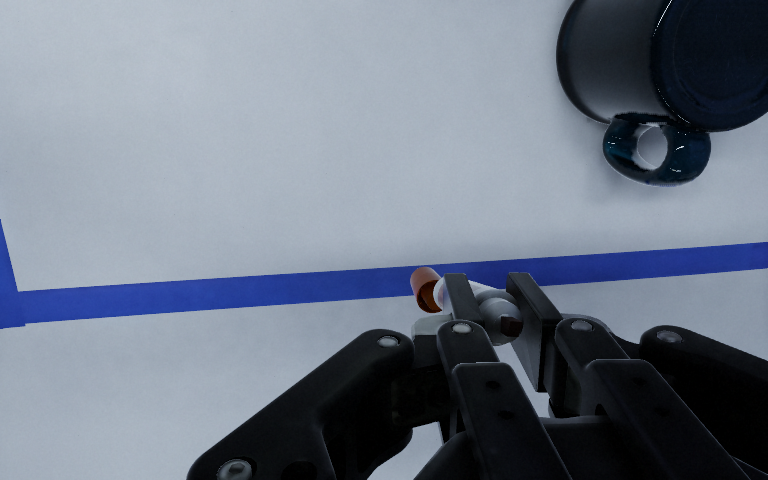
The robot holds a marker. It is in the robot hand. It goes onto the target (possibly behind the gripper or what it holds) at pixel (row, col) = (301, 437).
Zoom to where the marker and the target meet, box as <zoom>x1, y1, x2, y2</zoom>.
<zoom>400, 250, 500, 350</zoom>
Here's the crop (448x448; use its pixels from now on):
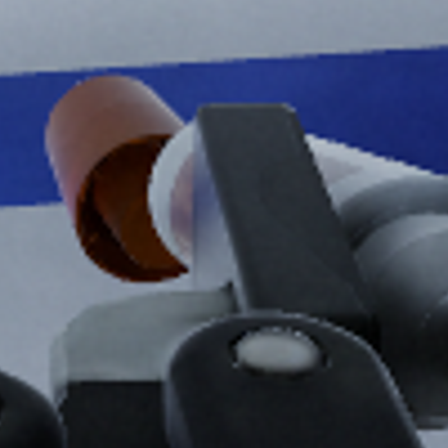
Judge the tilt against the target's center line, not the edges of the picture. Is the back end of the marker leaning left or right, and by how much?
Left, 8°
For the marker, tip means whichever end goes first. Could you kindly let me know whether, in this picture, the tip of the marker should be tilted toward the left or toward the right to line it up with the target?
The tip should be tilted toward the left.
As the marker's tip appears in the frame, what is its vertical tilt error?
Tip tilted down
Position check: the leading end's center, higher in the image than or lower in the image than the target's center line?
Higher
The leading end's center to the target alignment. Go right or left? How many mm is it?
Left, 5.6 mm
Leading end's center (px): [230, 195]
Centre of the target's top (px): [166, 230]
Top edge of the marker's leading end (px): [230, 113]
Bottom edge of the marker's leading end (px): [231, 277]
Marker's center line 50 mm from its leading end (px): [315, 244]
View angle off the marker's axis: 9°
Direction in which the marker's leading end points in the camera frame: [-0.01, 0.02, 1.00]
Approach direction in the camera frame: [-0.16, -0.31, 0.94]
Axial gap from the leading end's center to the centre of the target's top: 4.7 mm
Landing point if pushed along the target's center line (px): [218, 177]
